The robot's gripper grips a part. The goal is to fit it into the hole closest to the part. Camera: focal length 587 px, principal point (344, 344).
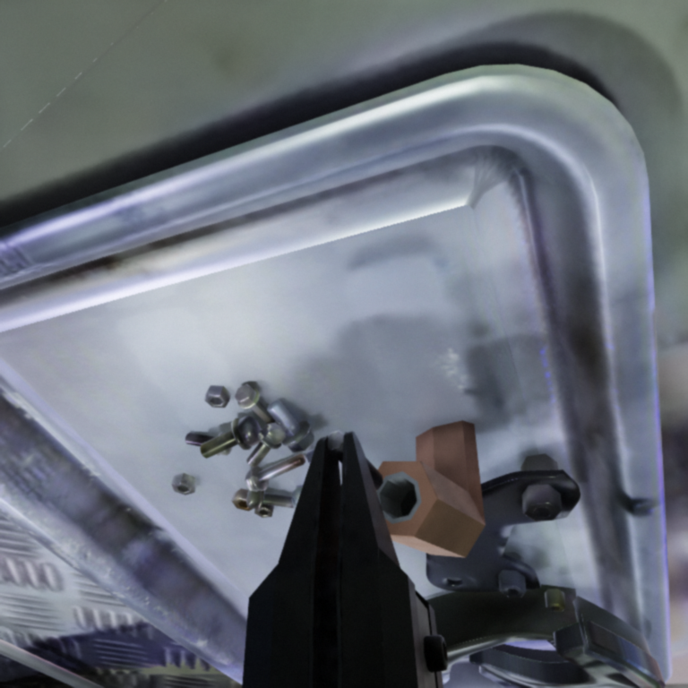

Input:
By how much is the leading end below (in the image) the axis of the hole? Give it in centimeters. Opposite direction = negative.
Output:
-0.07
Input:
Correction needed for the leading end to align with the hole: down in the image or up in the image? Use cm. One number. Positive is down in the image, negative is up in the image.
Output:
0.07
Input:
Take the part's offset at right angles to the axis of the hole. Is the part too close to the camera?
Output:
No.
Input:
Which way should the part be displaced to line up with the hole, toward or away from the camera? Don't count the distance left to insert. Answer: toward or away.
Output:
toward
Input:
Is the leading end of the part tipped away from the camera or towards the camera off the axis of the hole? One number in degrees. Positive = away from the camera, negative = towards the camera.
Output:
-5
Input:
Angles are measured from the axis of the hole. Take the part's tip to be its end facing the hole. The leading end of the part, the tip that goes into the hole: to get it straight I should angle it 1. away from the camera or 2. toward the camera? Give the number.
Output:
1
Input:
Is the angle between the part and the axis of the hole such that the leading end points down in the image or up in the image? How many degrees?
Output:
down, 11°
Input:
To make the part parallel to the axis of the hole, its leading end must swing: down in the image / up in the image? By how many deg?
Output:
up, 11°
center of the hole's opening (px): (397, 497)
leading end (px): (374, 481)
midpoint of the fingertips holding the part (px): (340, 430)
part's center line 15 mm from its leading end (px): (344, 451)
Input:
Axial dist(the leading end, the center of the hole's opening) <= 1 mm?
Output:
no
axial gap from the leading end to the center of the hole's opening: 0.49 cm
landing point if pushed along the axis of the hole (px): (383, 486)
